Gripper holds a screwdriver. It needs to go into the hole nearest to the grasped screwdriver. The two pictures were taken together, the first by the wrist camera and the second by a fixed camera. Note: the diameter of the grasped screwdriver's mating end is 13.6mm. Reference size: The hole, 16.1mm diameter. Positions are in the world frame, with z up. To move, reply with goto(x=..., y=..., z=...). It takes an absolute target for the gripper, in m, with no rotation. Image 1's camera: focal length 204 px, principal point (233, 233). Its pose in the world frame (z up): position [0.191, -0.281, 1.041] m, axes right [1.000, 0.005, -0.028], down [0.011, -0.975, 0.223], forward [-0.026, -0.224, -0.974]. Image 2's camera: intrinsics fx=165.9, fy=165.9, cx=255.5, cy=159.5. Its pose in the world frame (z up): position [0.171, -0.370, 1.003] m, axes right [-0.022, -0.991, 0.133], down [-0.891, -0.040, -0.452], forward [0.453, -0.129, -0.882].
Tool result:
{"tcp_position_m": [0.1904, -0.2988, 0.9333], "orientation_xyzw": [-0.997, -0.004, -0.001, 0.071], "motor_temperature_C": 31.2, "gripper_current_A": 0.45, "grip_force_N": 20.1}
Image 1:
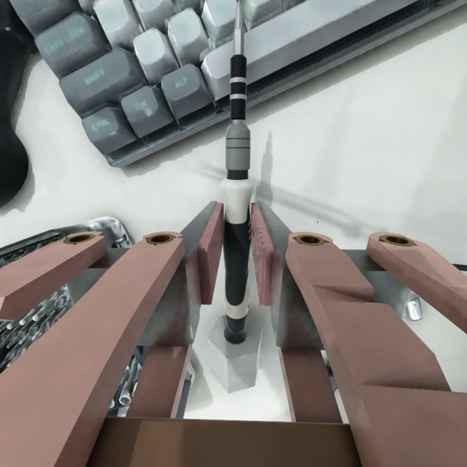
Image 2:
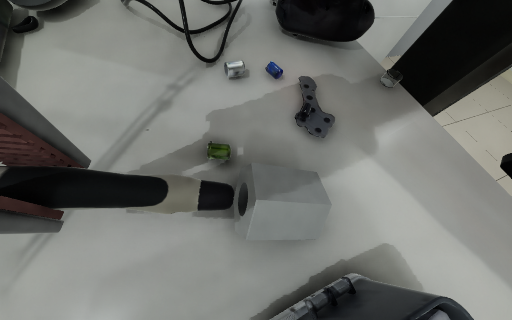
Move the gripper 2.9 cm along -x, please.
goto(x=0.1614, y=-0.2988, z=0.9333)
